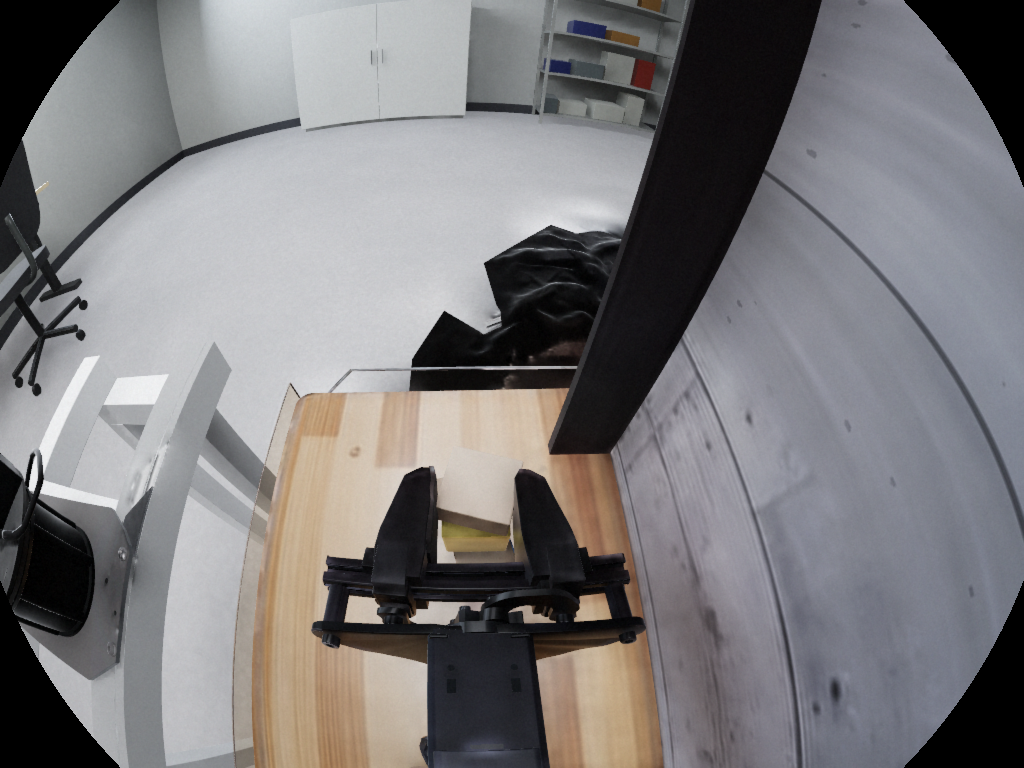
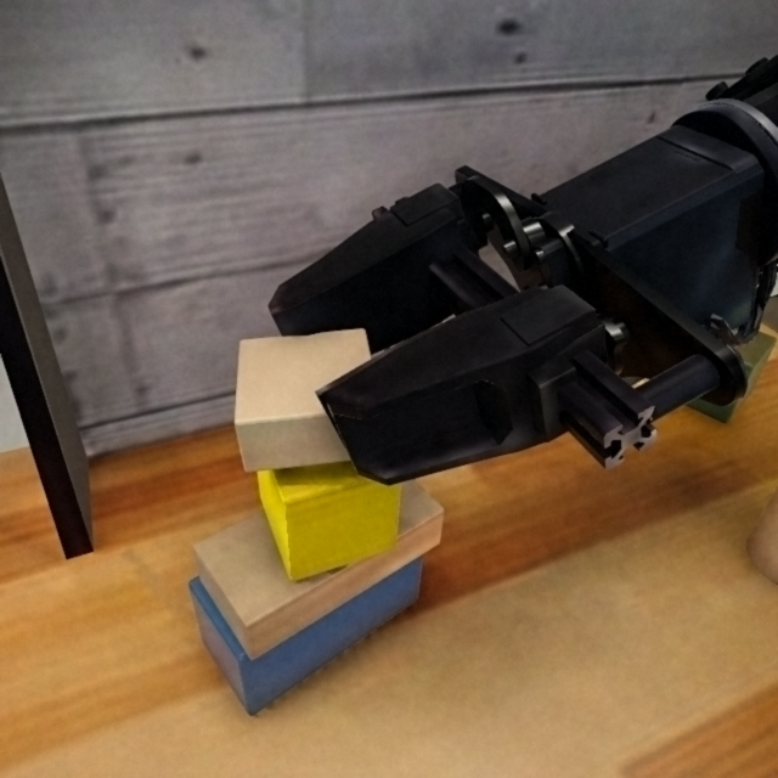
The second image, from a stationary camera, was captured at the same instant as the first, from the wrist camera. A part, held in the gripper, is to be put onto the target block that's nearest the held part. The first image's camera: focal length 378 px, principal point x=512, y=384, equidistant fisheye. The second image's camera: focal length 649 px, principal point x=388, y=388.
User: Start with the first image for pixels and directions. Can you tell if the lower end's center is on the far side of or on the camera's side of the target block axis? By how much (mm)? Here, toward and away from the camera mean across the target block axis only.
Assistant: far side, 2.2 mm
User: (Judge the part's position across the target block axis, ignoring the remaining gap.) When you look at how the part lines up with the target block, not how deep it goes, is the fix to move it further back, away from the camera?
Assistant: No
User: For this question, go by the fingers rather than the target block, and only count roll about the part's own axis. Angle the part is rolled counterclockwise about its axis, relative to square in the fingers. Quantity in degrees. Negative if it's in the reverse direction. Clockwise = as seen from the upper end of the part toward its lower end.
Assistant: -14
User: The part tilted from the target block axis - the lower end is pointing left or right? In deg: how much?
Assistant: left, 1°
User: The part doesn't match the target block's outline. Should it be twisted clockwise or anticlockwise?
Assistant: anticlockwise
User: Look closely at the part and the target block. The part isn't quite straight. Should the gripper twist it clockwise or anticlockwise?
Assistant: anticlockwise
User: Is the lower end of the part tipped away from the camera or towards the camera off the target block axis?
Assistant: towards
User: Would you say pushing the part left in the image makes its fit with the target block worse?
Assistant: No
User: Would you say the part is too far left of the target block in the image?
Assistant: No
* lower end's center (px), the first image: x=479, y=497
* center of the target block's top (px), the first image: x=475, y=506
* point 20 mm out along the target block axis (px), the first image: x=475, y=489
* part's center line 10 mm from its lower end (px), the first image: x=480, y=487
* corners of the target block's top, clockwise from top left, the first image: x=442, y=477, x=507, y=477, x=511, y=536, x=440, y=537
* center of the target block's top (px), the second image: x=323, y=440
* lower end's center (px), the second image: x=311, y=420
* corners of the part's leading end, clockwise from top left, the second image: x=248, y=387, x=367, y=375, x=383, y=458, x=244, y=474
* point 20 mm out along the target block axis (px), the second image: x=321, y=371
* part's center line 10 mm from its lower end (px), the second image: x=307, y=385
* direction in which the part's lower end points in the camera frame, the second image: [0.02, 0.79, 0.62]
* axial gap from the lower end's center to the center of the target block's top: 5.5 mm
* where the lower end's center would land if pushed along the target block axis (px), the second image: x=312, y=438
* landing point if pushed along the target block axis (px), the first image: x=479, y=502
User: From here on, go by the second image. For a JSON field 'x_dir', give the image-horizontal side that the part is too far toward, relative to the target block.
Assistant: left
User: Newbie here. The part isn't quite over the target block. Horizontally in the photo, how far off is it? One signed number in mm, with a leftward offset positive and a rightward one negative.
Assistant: +2.6 mm
